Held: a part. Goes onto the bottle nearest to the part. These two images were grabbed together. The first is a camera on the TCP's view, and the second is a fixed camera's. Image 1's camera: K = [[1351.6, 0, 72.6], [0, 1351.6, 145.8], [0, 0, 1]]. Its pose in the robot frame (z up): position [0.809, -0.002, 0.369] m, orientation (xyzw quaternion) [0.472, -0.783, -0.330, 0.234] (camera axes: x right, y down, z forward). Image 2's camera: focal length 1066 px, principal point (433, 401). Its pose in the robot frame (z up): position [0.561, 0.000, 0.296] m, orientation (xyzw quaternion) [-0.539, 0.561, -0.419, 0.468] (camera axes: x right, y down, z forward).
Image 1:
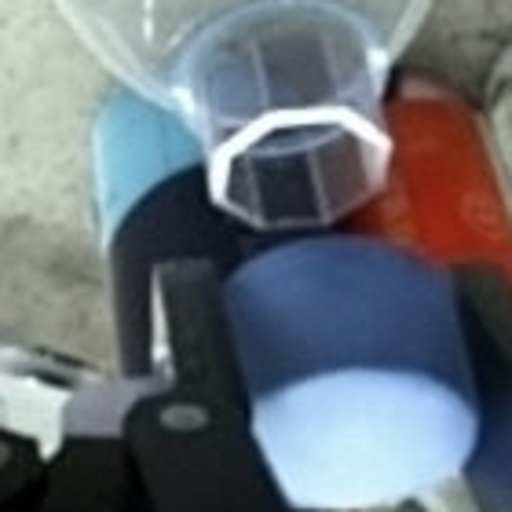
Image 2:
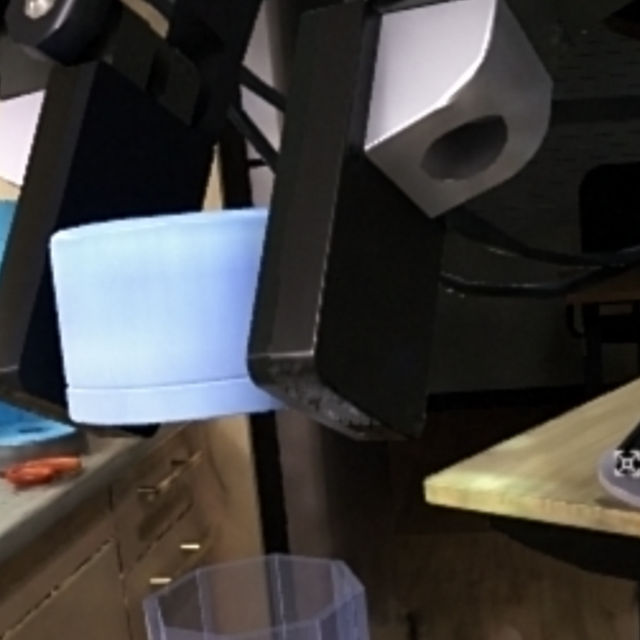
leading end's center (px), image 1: (329, 316)
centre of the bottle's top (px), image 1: (300, 172)
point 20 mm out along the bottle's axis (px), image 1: (327, 293)
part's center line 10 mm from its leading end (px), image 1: (340, 383)
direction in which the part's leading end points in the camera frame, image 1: [0.00, -0.69, 0.72]
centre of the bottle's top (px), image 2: (253, 593)
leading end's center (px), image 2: (220, 400)
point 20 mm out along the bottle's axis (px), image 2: (232, 417)
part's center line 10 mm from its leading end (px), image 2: (209, 304)
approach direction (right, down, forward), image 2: [0.07, 0.97, 0.21]
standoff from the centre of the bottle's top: 22 mm
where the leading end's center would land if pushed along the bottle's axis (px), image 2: (244, 599)
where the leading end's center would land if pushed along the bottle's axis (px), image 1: (299, 180)
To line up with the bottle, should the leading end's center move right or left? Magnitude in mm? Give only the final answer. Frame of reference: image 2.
1 mm right
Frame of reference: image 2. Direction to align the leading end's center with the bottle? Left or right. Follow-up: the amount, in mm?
1 mm right
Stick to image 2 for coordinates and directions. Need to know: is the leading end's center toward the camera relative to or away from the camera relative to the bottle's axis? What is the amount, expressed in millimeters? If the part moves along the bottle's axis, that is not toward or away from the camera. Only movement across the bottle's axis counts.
1 mm toward
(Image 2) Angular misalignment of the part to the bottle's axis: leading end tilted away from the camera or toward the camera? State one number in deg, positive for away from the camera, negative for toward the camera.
-5
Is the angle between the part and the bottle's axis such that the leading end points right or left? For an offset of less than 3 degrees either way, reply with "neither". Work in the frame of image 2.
neither
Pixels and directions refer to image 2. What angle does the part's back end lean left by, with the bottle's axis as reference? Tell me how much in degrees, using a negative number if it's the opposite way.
0
